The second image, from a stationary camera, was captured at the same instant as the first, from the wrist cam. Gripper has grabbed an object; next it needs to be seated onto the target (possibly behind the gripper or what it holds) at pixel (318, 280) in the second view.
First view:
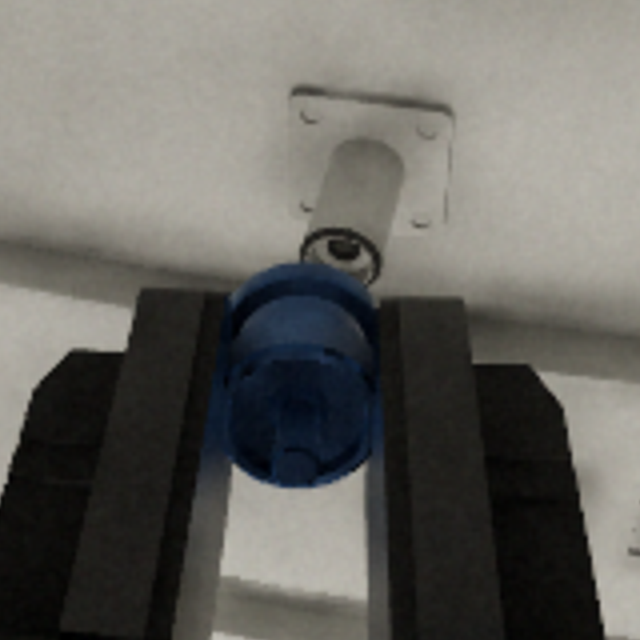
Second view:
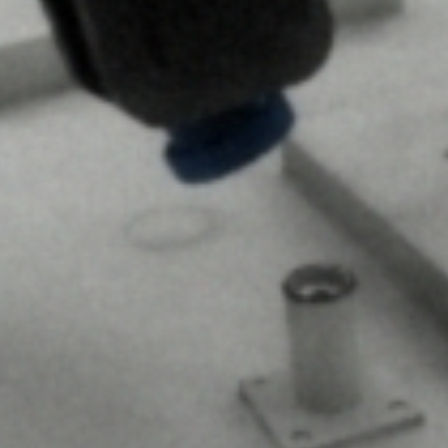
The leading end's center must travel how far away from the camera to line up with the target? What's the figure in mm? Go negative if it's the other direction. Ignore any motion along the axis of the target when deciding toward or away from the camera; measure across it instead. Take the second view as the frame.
+2.4
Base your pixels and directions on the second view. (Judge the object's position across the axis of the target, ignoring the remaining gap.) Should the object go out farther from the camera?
Yes
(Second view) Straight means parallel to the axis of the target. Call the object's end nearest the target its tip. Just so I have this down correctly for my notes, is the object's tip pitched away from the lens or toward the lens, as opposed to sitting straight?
Toward
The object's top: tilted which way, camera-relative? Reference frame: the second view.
Away from the camera.
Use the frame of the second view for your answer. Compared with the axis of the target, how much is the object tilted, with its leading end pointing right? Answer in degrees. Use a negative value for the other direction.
+21
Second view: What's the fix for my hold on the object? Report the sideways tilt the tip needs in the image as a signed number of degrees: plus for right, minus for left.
-21°
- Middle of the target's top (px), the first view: (339, 263)
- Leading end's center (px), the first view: (302, 334)
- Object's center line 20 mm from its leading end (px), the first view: (294, 453)
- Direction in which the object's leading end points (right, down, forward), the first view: [0.06, -0.22, 0.97]
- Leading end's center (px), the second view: (237, 148)
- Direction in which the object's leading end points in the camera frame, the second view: [0.54, 0.76, 0.37]
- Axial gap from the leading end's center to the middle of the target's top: 17.8 mm
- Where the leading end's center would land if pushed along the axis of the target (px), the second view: (256, 297)
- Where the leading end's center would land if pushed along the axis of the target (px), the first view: (341, 205)
